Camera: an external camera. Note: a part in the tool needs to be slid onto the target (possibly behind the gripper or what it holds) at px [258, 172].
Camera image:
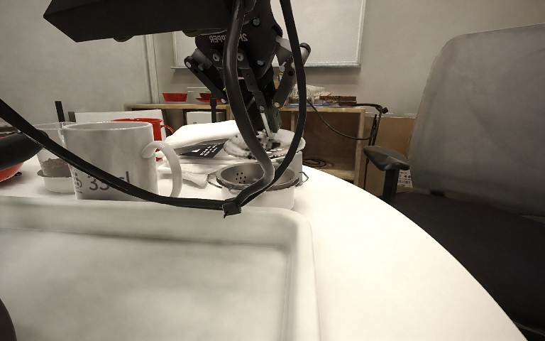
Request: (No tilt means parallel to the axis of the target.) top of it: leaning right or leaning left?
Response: left
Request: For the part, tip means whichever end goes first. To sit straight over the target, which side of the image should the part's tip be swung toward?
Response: Left
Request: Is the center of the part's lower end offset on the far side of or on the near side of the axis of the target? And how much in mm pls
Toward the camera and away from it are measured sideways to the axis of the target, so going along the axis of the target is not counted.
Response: Hard to tell from this view: probably between 4 mm to the near side and 14 mm to the far side. I'd look again from closer, or from another side.
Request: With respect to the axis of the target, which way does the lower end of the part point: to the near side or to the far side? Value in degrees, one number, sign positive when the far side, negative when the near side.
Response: 10
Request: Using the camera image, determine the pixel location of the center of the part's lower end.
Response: [264, 144]
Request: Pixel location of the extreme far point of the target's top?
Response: [258, 162]
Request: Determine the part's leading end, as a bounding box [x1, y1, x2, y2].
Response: [223, 131, 305, 160]
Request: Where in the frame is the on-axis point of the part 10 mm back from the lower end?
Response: [264, 136]
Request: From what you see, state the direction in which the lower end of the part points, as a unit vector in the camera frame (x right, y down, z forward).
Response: [0.04, 0.90, 0.44]
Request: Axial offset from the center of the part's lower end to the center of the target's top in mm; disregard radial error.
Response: 34 mm
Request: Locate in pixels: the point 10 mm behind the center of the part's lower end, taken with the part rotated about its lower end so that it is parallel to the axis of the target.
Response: [264, 135]
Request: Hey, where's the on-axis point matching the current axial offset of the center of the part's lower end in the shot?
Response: [258, 144]
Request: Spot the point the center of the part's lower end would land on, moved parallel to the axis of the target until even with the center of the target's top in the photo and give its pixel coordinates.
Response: [264, 171]
